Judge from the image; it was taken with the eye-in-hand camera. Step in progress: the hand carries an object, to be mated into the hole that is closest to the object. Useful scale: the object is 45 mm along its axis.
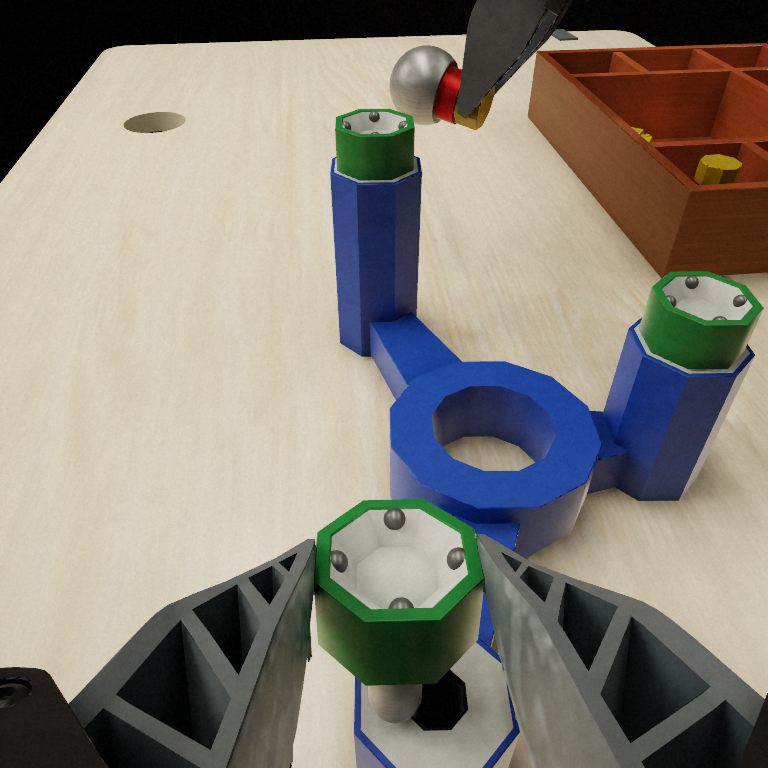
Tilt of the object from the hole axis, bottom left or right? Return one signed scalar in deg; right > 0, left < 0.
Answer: 1
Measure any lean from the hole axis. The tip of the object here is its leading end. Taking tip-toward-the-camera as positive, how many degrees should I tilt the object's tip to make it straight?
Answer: -10 degrees
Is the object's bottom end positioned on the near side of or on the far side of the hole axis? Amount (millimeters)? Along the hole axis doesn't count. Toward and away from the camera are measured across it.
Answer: 4 mm to the near side
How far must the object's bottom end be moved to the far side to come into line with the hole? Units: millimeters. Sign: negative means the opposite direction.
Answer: 4
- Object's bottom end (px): (394, 702)
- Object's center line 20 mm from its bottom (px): (396, 642)
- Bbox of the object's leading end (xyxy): [370, 681, 418, 726]
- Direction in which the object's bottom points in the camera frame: [0.00, 0.86, 0.51]
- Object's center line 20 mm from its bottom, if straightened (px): (395, 659)
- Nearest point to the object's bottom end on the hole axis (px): (435, 690)
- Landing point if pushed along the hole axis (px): (394, 708)
